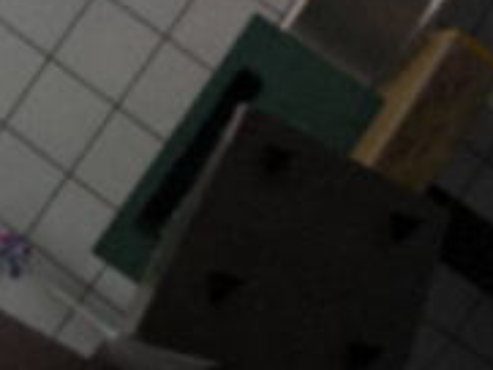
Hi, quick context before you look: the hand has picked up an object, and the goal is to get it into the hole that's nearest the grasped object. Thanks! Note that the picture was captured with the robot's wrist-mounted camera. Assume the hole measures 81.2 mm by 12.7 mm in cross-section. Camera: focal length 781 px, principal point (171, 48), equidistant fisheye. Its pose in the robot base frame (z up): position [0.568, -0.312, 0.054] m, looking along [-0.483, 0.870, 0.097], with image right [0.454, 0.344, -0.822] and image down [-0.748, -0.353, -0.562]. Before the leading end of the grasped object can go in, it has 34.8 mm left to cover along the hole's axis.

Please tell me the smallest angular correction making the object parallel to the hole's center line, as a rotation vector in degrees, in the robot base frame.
[-3, -1, 11]
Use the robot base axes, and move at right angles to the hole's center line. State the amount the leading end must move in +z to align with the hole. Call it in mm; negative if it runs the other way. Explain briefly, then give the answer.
Move right ≈ -4.3 mm, along [0.50, 0.27, -0.82]
Move down in the image ≈ -11.5 mm, along [-0.72, -0.39, -0.57]
z: -4.3 × -0.82 + -11.5 × -0.57 = 10.1 mm
Answer: 10.1
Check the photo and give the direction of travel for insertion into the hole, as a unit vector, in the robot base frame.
[-0.48, 0.88, 0.00]
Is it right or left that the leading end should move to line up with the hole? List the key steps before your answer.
Leading end at (205, 194), hole at (198, 155)
Gap along the axis ≈ 34.8 mm
Pushed straight in, it lands at (208, 183)
Its miss has a component of 10.4 px right
Scale that way ≈ 2.44 px/mm
Offset = 10.4 / 2.44 = 4.3 mm
Answer: Left
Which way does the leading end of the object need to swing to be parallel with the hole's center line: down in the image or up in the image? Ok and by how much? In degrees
Can't tell exactly from this view: probably between 14° up and 19° down. I'd look again from closer, or from another side.
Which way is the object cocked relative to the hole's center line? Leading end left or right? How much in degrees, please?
Can't tell exactly from this view: probably between 24° left and 8° right. I'd look again from closer, or from another side.
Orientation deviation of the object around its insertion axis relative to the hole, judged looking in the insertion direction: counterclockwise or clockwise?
counterclockwise
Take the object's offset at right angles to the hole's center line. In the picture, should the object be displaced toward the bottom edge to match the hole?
No
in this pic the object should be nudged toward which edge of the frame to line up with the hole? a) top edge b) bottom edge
a
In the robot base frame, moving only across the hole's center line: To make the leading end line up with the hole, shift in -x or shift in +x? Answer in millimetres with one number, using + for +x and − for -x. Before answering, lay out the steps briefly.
Move right ≈ -4.3 mm, along [0.50, 0.27, -0.82]
Move down in the image ≈ -11.5 mm, along [-0.72, -0.39, -0.57]
x: -4.3 × 0.5 + -11.5 × -0.72 = 6.1 mm
Answer: 6.1
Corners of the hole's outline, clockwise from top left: (241, 64), (267, 82), (155, 243), (130, 225)
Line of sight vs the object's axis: 20°
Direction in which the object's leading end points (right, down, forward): [0.15, -0.14, 0.98]
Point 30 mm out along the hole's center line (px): (194, 162)
